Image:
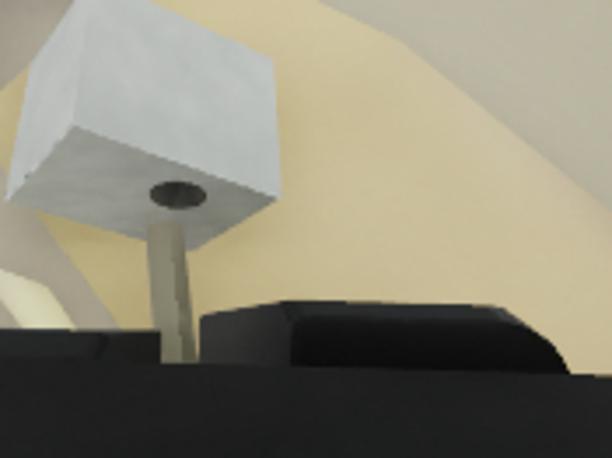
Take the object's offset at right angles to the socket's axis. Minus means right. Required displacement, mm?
-3 mm

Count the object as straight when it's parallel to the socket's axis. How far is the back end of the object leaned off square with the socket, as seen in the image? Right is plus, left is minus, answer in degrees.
7.1°

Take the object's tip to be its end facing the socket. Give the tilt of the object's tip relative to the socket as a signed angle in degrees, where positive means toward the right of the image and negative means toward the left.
-7.1°

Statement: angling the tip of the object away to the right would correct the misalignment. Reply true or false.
true

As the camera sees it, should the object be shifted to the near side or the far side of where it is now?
the near side

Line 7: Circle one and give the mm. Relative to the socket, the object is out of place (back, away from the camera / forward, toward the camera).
Back, away from the camera, 3 mm

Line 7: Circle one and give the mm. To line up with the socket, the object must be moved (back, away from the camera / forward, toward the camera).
Forward, toward the camera, 3 mm
